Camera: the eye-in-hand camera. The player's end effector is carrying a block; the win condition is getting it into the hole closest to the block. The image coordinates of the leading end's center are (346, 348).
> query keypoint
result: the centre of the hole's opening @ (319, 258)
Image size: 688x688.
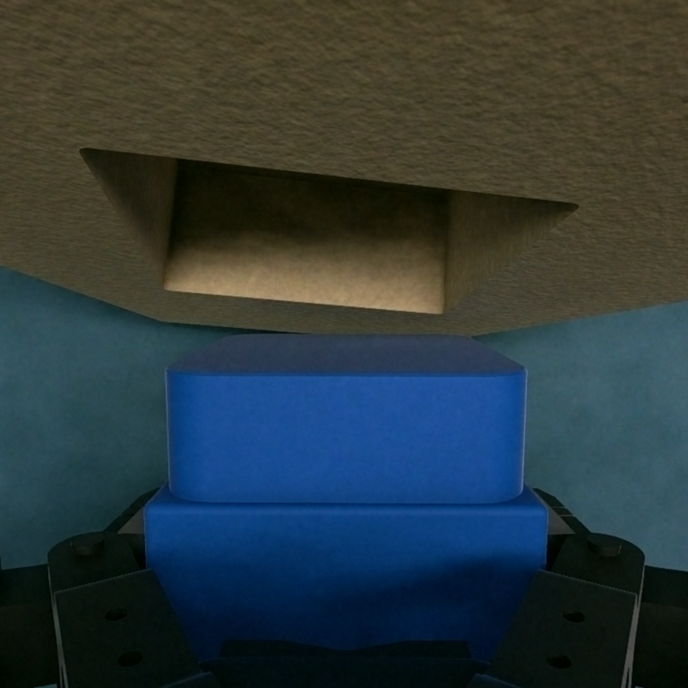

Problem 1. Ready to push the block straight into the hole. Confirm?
Not yet. Swing the block's tail end 3.6 degrees left and 17.7 degrees towards the camera, pivoting on its leading end. Turn it 7.7 degrees clockwise, as seen from its tail end. Move the block 6 mm left and 14 mm towards the camera. Then push it straight in.
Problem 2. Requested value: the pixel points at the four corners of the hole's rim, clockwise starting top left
(75, 146), (583, 204), (442, 314), (164, 290)
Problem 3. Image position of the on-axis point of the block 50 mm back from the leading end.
(346, 583)
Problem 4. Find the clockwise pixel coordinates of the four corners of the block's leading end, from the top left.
(149, 373), (229, 333), (465, 333), (541, 374)
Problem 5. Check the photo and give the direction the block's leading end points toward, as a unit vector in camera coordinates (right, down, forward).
[0.00, -0.99, -0.12]
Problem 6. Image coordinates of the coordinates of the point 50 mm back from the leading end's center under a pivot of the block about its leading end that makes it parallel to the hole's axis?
(331, 614)
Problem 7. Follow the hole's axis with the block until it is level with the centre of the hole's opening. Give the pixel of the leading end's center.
(350, 282)
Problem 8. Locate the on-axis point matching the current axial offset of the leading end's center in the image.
(314, 332)
